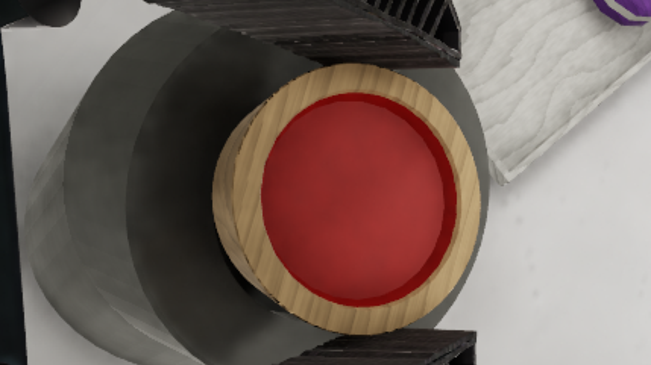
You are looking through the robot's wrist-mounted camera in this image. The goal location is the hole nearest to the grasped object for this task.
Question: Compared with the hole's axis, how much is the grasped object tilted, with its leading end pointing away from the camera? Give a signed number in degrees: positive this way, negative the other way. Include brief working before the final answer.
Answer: Leading end at (324, 201)
10 mm back along its center line: (350, 201)
If it were straight, that would be at (353, 209)
The difference has a component of 4.3 px nearer to the camera
At about 4.49 px/mm, that's 4.3 / 4.49 = 1.0 mm
Its back end leans asin(1.0 / 10) = 6° that way, so its leading end points further from the camera
Answer: 6
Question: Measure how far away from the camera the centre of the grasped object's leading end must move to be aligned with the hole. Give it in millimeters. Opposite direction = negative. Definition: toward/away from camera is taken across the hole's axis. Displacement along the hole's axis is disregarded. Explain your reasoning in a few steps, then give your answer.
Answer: Leading end at (324, 201), hole at (338, 202)
Gap along the axis ≈ 9.6 mm
Pushed straight in, it lands at (298, 194)
Its miss has a component of 41.1 px nearer to the camera
Scale that way ≈ 4.29 px/mm
Offset = 41.1 / 4.29 = 9.6 mm
Answer: 9.6
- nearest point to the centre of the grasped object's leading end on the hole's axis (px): (364, 209)
